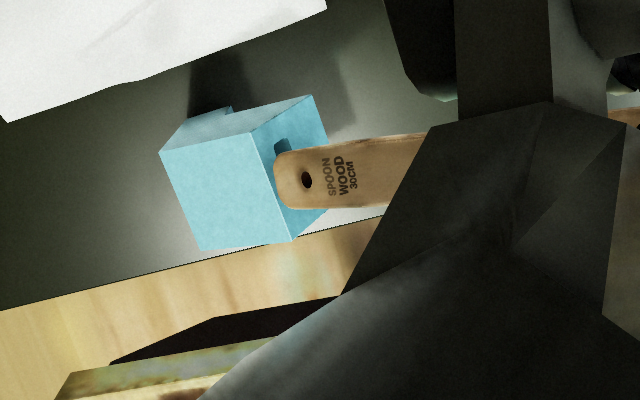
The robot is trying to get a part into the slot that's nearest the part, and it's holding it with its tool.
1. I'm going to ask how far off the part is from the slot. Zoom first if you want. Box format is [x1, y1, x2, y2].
[180, 60, 510, 390]
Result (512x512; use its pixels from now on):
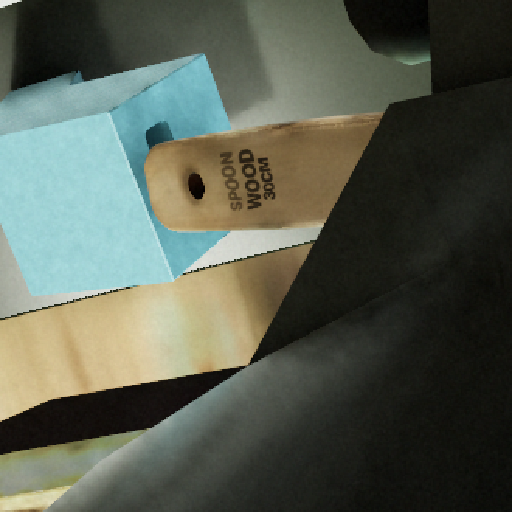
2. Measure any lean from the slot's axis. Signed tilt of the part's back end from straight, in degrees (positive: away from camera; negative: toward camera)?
-17°
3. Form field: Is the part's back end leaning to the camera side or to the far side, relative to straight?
The back end leans 17° to the camera side.
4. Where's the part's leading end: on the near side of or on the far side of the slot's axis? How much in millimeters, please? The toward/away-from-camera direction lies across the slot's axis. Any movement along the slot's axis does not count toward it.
near side, 9 mm
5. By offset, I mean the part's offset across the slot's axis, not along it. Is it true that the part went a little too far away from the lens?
No
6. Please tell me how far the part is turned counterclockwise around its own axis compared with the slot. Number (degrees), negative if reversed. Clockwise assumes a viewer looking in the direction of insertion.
-14
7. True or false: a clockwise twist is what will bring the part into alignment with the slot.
False
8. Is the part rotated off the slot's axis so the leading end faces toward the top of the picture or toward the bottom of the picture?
up
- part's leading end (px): (157, 187)
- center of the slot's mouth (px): (171, 170)
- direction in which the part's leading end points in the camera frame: [-0.59, 0.03, 0.81]
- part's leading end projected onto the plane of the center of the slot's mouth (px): (150, 188)
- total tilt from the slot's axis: 18°
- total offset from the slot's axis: 10 mm
